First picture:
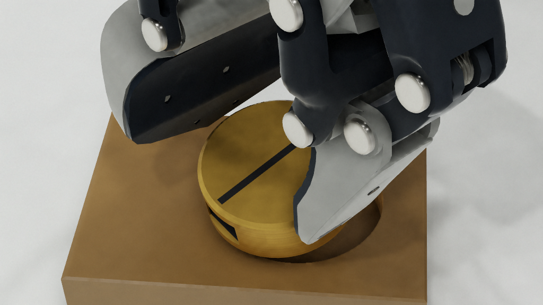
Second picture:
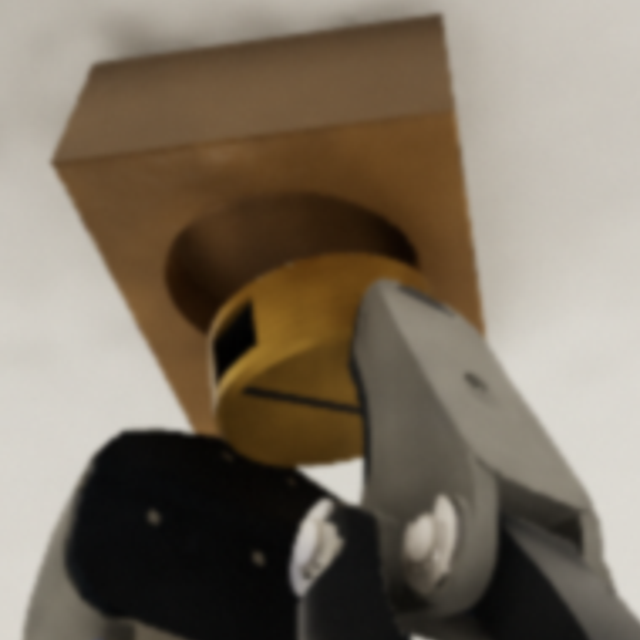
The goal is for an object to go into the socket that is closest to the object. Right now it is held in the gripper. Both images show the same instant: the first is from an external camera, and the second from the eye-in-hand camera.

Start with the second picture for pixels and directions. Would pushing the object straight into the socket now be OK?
No. Tilt the object's back end 12 degrees to the left and 2 degrees toward the viewer, pivoting on its leading end. Shift the object 5.7 mm to the left and 2.5 mm toward the viewer. Then guide it straight in.
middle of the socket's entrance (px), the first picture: (298, 197)
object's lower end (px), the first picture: (282, 193)
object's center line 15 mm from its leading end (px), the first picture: (275, 162)
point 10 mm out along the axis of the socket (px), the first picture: (298, 172)
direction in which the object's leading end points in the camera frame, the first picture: [0.13, 0.57, 0.81]
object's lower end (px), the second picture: (324, 323)
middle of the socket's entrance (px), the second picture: (294, 283)
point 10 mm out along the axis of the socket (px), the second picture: (290, 330)
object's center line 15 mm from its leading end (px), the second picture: (339, 401)
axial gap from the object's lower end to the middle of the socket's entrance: 6.4 mm
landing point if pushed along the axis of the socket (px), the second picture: (325, 294)
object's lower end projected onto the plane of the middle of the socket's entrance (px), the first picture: (282, 210)

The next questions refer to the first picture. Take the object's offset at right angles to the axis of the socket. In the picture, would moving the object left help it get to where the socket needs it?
No

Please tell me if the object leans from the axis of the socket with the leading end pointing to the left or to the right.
right

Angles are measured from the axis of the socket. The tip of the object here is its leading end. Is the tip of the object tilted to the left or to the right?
The tip is tilted to the right.
